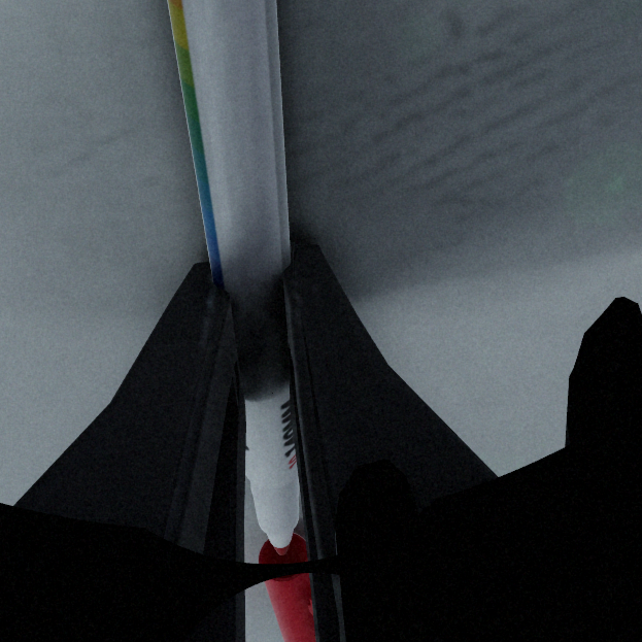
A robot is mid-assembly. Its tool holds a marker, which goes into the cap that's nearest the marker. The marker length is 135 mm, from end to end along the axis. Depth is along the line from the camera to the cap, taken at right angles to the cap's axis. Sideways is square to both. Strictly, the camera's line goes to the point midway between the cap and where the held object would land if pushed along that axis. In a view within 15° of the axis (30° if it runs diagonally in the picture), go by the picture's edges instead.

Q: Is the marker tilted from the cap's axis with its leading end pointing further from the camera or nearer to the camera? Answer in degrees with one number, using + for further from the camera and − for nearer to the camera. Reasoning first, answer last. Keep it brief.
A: If it were straight, the marker would be seen about 27° from end-on
It's seen about 25° from end-on
Its tail end leans 27 - 25 = 2° nearer to the camera, so its leading end points further from the camera
So: +2
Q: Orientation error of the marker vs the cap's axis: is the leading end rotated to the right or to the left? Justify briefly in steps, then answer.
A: Leading end at (282, 552)
50 mm back along its center line: (266, 413)
If it were straight, that would be at (237, 411)
The difference has a component of 27.7 px to the right
At about 6.42 px/mm, that's 27.7 / 6.42 = 4.3 mm
Its tail end leans asin(4.3 / 50) = 5° that way, so its leading end points to the left
So: Left
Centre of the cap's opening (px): (284, 556)
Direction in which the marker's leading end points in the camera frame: [-0.03, 0.71, 0.71]
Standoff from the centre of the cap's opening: 2.6 mm
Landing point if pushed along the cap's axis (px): (284, 557)
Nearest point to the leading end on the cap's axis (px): (282, 550)
